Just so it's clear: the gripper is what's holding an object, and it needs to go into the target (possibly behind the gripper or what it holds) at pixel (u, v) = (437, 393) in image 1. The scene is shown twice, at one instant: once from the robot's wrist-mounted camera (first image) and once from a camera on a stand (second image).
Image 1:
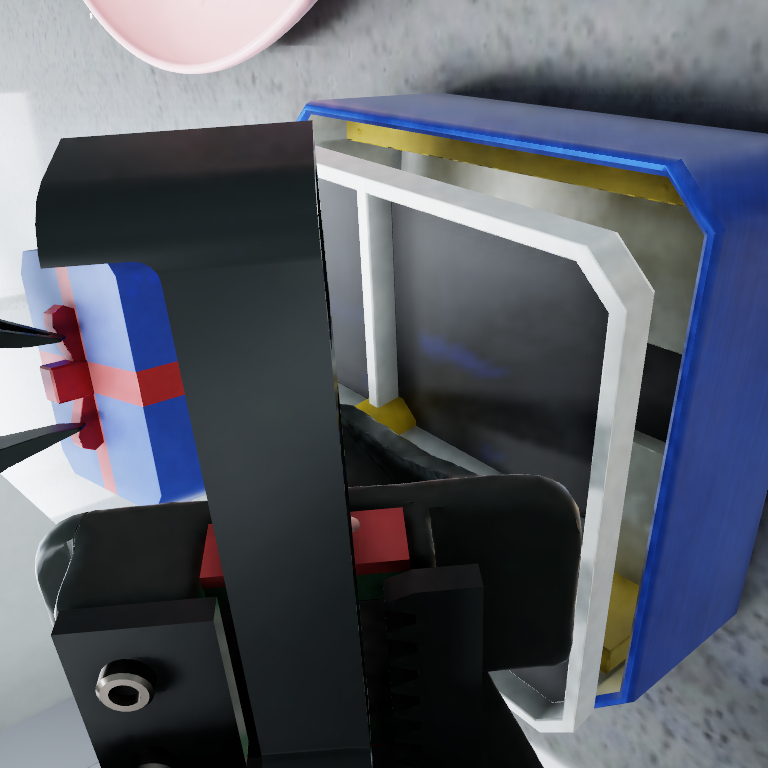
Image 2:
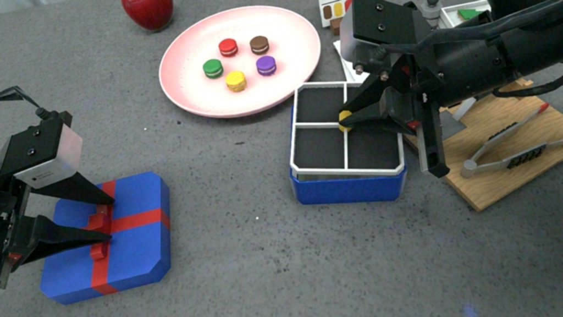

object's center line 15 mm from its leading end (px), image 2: (345, 120)
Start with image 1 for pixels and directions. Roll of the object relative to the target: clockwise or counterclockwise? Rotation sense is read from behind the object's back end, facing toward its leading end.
clockwise
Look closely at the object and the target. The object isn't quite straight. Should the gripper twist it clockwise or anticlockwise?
anticlockwise
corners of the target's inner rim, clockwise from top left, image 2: (292, 101), (390, 93), (406, 175), (291, 181)
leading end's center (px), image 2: (345, 128)
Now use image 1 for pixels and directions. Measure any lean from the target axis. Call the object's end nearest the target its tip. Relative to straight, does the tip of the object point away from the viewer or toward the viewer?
toward
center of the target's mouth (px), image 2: (343, 134)
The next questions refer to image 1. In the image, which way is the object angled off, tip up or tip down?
Tip up
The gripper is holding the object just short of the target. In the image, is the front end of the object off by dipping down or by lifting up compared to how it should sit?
up
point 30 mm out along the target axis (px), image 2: (343, 116)
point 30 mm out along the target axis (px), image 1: (334, 431)
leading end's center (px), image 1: (404, 413)
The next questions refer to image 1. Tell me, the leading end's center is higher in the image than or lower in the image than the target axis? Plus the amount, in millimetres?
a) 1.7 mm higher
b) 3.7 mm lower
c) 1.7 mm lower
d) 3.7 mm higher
c
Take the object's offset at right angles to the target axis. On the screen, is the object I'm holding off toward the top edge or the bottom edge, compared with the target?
bottom
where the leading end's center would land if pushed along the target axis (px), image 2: (345, 135)
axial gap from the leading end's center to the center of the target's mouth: 11.8 mm
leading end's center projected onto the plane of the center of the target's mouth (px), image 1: (442, 398)
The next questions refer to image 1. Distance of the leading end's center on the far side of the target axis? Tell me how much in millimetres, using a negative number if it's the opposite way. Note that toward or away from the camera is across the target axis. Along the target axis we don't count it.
-1.0
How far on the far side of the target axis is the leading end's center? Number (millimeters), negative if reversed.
-1.0
